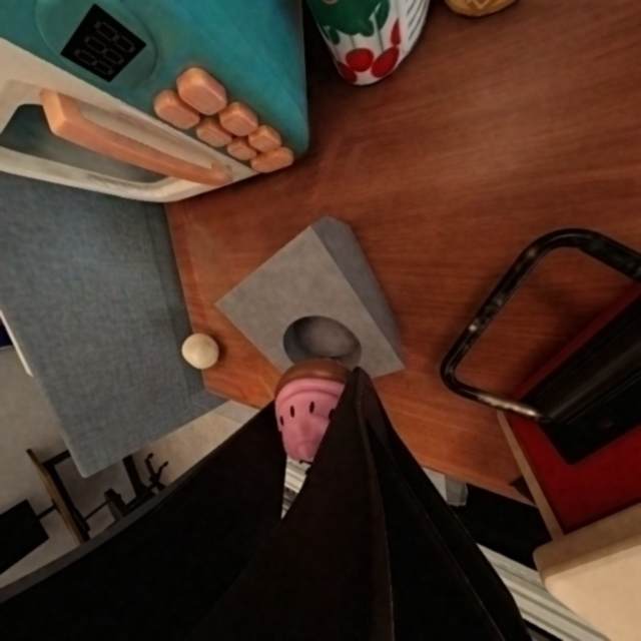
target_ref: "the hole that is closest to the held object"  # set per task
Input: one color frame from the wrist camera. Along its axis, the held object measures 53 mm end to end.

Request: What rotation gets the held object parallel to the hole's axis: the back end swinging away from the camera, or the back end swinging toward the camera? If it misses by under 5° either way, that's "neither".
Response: away
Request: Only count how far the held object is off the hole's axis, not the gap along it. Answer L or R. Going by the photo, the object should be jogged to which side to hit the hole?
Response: L
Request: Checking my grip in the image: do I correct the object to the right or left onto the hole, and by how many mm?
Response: Left, 9 mm
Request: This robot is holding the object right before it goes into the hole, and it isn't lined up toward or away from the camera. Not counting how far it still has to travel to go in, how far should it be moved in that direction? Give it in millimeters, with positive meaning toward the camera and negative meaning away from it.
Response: +6 mm
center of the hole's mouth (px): (320, 350)
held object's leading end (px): (328, 374)
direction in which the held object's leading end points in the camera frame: [0.18, -0.39, 0.90]
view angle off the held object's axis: 39°
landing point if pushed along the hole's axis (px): (331, 360)
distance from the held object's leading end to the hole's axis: 11 mm
